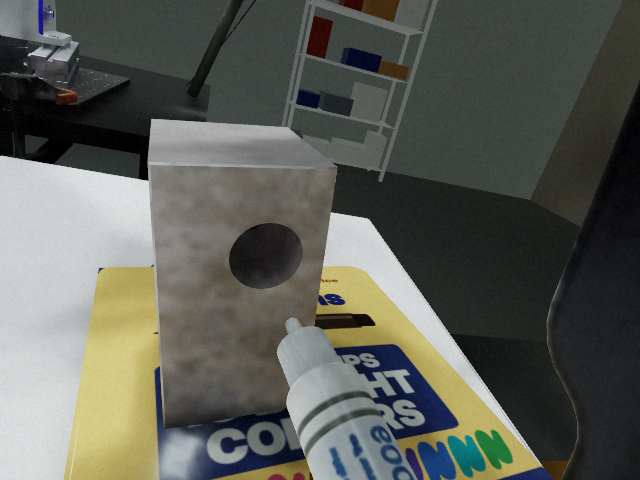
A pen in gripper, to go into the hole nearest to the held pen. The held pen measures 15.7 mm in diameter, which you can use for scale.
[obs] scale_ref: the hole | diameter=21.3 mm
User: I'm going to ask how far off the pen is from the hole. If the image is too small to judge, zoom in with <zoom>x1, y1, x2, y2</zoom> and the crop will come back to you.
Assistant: <zoom>130, 100, 510, 480</zoom>
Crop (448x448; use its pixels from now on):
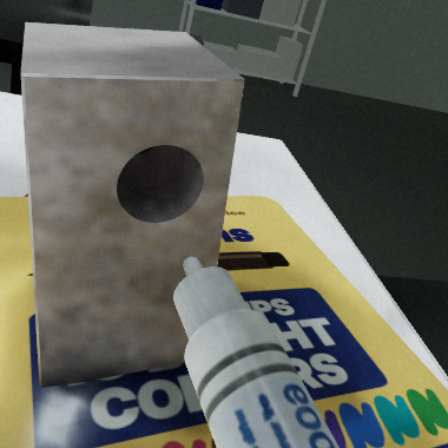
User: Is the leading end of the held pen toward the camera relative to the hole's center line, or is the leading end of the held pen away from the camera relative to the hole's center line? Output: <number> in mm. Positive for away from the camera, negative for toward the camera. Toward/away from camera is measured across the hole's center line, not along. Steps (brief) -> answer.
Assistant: Leading end at (188, 259), hole at (161, 185)
Gap along the axis ≈ 24.7 mm
Pushed straight in, it lands at (161, 197)
Its miss has a component of 11.5 px away from the camera
Scale that way ≈ 3.46 px/mm
Offset = 11.5 / 3.46 = 3.3 mm
=> 3.3
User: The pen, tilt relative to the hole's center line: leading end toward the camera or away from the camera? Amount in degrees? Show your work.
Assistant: If it were straight, the pen would be seen about 41° from end-on
It's seen about 51° from end-on
Its rear end leans 51 - 41 = 10° away from the camera, so its leading end points toward the camera
=> Toward, 10 deg
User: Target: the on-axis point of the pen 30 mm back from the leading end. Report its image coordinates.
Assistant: (252, 396)
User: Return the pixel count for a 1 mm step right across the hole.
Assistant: 4.2
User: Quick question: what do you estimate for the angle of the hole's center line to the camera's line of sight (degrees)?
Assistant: 32 deg
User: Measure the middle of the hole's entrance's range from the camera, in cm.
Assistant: 11.6 cm
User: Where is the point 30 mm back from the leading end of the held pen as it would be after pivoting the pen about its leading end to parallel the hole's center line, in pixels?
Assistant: (243, 381)
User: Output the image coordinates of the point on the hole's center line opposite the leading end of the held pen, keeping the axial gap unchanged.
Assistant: (189, 245)
